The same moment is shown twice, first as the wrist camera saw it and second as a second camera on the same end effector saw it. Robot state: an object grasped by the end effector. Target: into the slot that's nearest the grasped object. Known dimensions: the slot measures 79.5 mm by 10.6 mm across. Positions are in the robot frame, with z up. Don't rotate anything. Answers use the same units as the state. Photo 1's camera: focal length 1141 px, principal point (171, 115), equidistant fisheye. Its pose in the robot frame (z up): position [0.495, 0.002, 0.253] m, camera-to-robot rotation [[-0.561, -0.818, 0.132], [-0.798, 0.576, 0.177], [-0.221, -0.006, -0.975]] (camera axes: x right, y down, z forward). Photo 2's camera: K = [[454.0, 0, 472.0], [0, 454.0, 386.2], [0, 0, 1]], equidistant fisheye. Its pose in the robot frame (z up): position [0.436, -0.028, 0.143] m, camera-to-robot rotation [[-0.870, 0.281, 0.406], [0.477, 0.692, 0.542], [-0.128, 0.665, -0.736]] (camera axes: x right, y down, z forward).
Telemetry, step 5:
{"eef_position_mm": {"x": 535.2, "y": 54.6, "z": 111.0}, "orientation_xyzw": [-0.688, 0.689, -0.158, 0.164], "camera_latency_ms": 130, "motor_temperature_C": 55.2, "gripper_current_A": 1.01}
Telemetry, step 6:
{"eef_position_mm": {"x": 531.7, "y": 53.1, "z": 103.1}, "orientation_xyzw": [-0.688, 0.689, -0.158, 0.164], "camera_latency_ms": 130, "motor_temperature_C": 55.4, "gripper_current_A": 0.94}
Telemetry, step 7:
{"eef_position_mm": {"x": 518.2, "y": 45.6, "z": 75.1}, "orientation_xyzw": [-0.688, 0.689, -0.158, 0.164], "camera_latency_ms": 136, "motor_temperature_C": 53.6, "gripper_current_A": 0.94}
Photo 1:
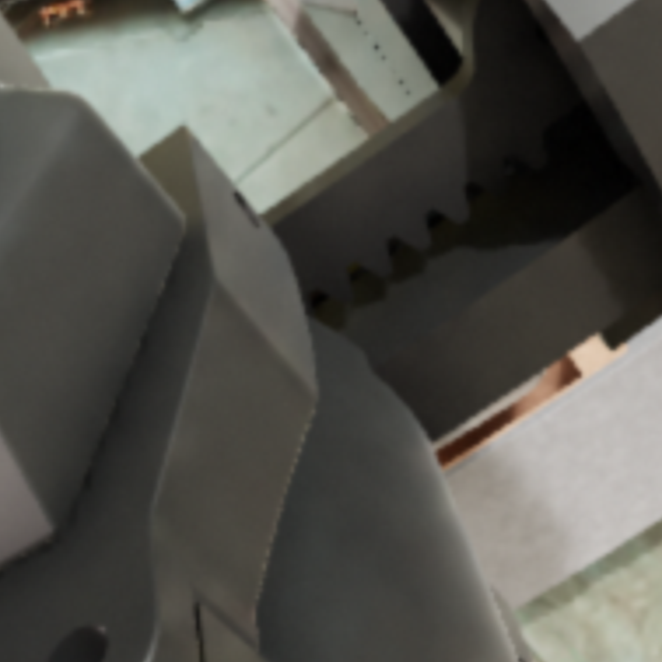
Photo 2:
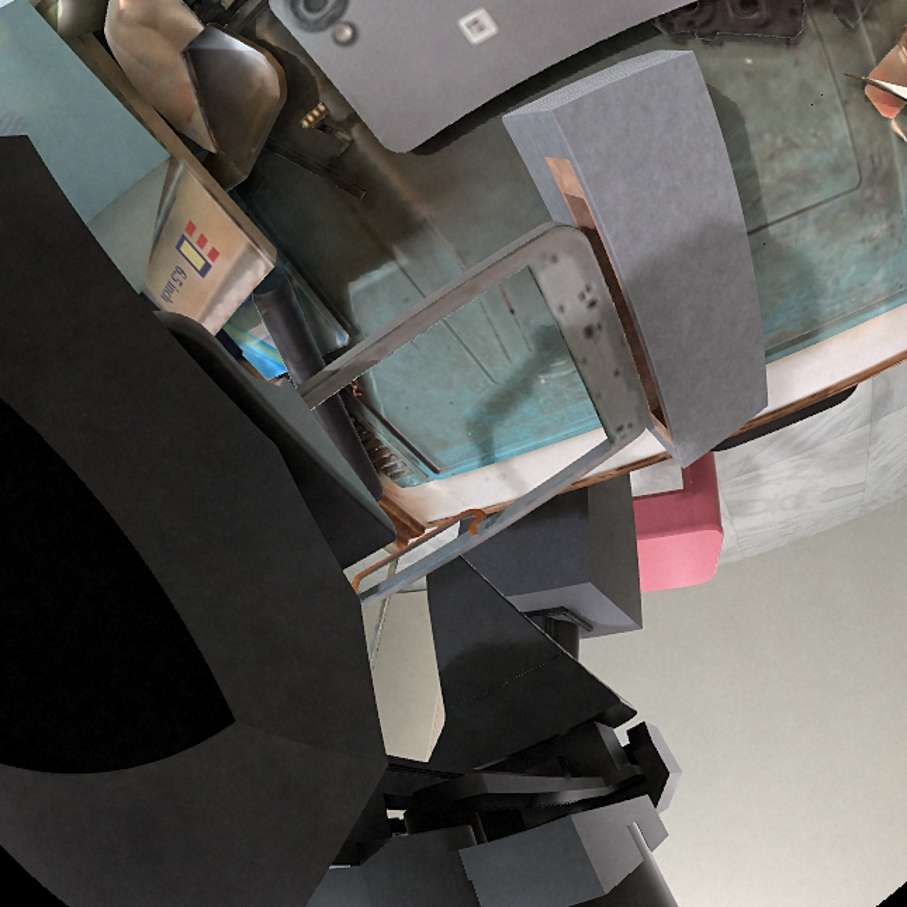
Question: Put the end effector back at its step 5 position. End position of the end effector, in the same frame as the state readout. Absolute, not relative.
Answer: {"x": 535.2, "y": 54.6, "z": 111.0}

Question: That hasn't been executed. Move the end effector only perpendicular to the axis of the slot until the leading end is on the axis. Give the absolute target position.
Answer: {"x": 518.2, "y": 45.1, "z": 75.2}
